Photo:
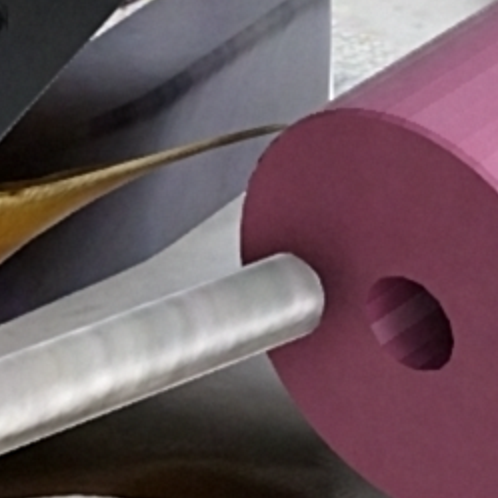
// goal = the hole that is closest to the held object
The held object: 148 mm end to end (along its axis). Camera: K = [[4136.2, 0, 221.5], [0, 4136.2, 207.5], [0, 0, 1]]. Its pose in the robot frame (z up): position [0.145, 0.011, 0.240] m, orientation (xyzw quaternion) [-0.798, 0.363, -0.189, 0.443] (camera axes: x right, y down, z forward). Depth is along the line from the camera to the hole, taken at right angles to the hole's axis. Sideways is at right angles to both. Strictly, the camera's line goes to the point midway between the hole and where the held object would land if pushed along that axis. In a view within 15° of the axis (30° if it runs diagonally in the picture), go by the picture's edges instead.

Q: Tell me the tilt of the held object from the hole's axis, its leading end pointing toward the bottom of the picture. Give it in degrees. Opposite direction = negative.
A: 10

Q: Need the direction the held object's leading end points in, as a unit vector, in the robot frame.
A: [0.98, -0.16, -0.10]

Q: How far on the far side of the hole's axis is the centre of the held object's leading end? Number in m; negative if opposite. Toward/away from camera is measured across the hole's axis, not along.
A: 0.0053

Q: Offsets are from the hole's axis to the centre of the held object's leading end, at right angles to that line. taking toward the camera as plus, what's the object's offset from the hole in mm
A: -5.3 mm

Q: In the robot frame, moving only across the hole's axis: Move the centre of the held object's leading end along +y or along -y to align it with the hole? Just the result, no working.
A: -y

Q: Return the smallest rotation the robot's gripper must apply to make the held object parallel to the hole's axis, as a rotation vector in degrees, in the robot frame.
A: [0, -6, 9]

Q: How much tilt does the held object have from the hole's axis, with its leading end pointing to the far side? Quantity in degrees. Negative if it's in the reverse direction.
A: -2
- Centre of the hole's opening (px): (409, 323)
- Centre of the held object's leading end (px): (305, 289)
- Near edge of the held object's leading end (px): (326, 274)
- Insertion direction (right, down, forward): [0.67, -0.41, 0.62]
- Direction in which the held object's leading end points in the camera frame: [0.77, -0.27, 0.57]
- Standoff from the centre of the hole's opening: 0.0035 m
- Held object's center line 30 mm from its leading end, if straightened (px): (73, 439)
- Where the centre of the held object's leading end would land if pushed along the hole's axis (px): (330, 272)
